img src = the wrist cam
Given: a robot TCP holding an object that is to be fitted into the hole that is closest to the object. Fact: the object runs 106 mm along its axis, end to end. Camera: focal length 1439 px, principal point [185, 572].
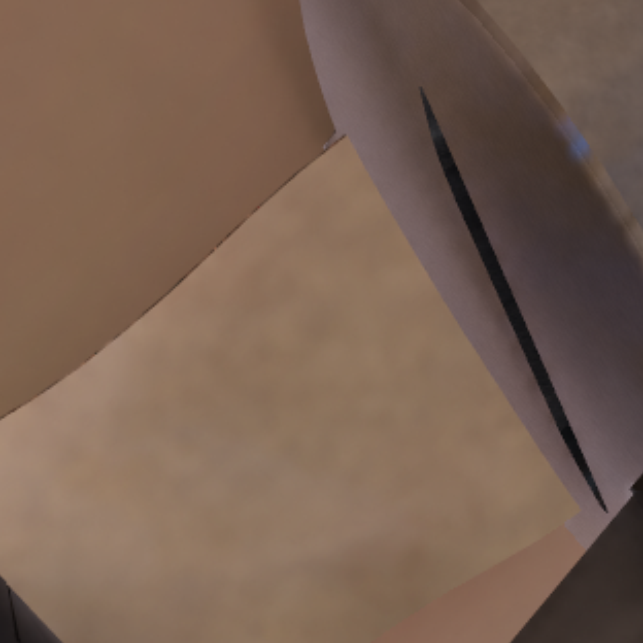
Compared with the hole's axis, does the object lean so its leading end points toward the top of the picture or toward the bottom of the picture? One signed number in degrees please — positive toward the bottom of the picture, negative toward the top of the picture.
-5

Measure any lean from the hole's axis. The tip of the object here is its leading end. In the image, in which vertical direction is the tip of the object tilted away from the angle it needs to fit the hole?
Up

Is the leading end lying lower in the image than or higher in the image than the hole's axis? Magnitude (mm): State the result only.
Higher, 1 mm

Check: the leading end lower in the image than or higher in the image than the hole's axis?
Higher

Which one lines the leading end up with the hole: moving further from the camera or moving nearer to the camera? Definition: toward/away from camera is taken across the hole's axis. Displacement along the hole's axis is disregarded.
Nearer

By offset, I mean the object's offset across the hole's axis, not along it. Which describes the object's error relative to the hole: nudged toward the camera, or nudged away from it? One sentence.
It's nudged away from the camera.

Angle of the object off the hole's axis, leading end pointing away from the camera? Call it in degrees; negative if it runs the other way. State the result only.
-2

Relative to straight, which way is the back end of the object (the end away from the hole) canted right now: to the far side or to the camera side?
Far side

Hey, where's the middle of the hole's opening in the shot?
[512, 312]

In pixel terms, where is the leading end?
[470, 329]

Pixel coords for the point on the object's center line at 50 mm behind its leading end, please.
[123, 582]

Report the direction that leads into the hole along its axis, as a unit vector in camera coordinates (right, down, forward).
[0.85, -0.52, -0.04]

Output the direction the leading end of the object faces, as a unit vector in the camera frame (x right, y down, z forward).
[0.81, -0.59, -0.08]

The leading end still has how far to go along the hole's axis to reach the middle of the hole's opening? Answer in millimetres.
5 mm

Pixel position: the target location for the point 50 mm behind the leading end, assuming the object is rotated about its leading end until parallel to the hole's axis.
[102, 553]

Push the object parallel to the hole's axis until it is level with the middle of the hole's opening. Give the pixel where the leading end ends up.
[505, 308]
